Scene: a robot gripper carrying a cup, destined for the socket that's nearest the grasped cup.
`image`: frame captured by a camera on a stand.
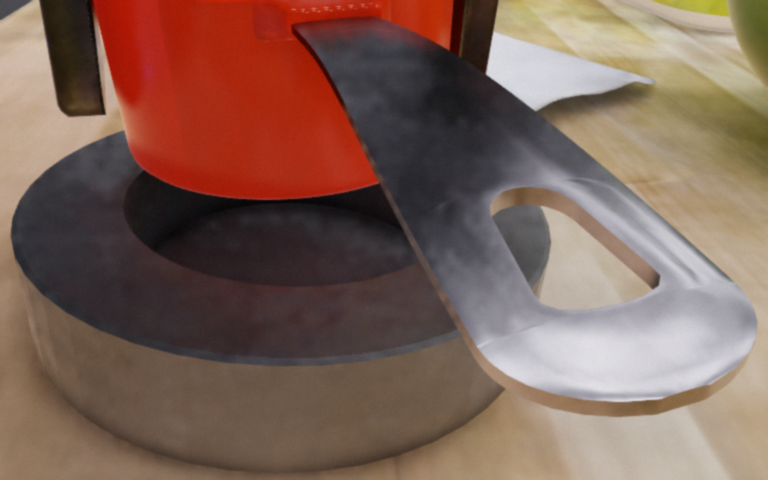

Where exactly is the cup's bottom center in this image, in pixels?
[290, 134]

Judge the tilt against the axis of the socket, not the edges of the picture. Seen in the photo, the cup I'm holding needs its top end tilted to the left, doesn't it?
No

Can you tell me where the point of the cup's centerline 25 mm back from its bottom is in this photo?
[279, 2]

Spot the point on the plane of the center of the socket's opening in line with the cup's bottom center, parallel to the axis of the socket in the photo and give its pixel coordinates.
[289, 185]

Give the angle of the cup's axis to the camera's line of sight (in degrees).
69 degrees

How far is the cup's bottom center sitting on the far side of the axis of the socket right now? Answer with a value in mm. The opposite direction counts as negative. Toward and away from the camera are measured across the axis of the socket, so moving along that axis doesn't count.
4

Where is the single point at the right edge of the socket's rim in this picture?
[453, 199]

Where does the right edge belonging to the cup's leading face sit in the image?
[439, 127]
